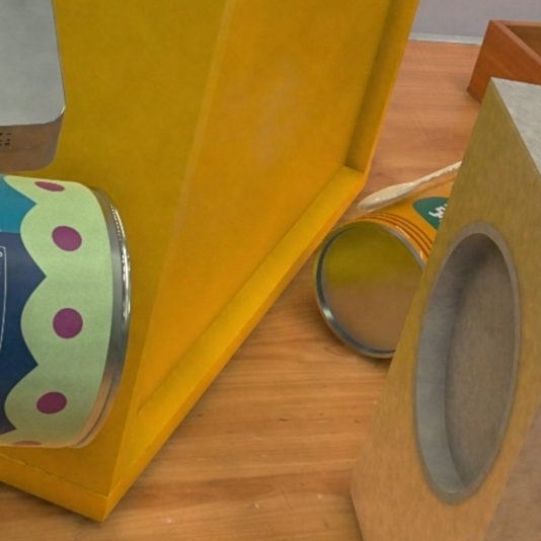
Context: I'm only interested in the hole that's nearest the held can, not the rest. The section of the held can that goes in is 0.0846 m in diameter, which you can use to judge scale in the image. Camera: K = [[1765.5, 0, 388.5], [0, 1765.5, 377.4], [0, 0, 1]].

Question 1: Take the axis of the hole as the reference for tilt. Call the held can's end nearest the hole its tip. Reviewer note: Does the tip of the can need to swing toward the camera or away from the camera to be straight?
The tip needs to swing 10° toward the camera.

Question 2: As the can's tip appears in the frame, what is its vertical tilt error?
Tip tilted up
